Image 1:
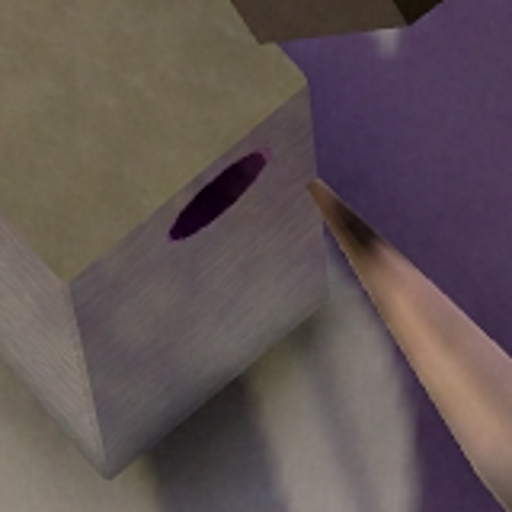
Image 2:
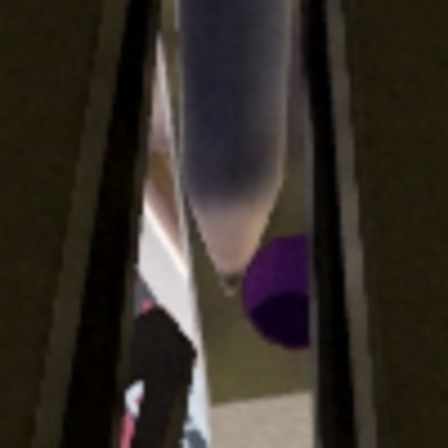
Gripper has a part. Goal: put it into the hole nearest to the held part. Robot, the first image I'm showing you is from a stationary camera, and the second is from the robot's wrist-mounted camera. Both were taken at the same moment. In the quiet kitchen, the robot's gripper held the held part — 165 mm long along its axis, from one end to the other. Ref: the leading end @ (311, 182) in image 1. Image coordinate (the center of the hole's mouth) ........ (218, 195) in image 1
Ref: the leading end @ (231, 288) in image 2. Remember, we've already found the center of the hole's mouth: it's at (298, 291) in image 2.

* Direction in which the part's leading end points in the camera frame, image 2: [0.02, 0.56, 0.83]
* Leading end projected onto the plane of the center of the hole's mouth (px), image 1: (279, 146)
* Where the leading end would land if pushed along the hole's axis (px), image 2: (231, 295)

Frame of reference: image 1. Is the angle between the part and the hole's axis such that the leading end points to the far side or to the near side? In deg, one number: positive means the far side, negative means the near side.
-11
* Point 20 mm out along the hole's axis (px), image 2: (305, 243)

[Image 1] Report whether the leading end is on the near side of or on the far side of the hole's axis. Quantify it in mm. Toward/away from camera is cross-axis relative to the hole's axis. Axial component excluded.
Far side, 1 mm
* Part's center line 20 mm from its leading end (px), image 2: (232, 185)
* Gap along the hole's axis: 3 mm
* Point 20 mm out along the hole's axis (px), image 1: (417, 415)
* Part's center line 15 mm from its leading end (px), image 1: (454, 358)

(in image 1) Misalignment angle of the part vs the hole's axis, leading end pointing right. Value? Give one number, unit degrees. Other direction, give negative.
3

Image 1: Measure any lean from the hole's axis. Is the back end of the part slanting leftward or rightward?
It slants leftward.
